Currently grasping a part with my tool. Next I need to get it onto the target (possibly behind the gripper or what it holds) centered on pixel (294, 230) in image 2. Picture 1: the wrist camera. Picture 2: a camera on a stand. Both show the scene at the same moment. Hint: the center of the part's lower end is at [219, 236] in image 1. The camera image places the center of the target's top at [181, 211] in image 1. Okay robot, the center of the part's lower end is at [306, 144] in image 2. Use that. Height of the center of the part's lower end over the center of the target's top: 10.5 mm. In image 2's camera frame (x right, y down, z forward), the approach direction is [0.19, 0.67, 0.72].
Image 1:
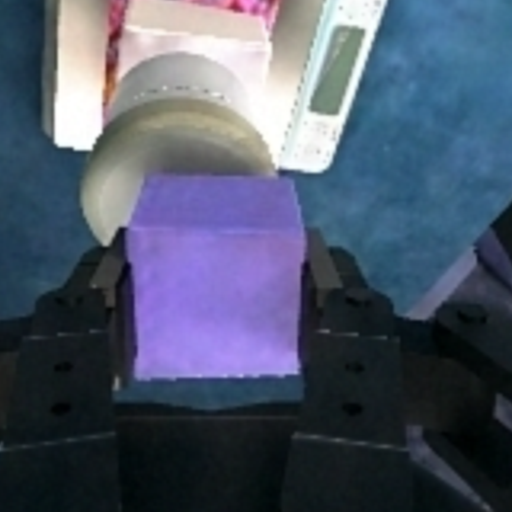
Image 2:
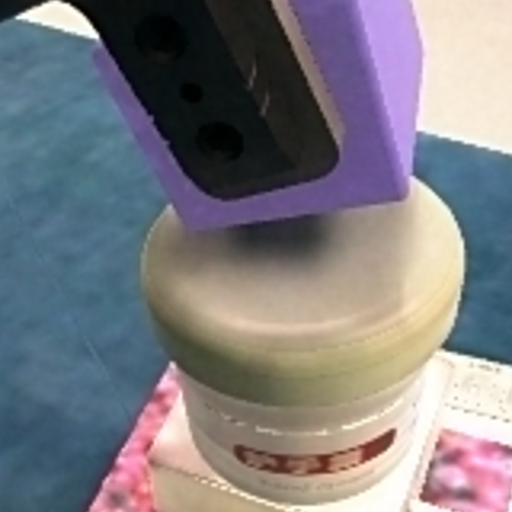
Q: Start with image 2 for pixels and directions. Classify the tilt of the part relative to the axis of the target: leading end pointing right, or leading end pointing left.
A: Right

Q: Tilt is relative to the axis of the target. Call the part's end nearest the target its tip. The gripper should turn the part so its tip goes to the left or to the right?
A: So the tip goes to the left.

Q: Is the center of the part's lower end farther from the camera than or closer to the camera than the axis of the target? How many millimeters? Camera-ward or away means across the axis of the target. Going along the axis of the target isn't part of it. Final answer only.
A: 10 mm farther

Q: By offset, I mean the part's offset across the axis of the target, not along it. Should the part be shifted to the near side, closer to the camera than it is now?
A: Yes

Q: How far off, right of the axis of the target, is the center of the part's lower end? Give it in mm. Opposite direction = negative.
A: +2
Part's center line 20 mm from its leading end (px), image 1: [218, 274]
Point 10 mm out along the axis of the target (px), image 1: [181, 235]
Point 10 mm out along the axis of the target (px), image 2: [293, 183]
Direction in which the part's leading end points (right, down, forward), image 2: [0.45, 0.63, 0.64]
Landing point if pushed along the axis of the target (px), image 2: [306, 194]
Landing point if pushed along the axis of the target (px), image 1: [218, 211]
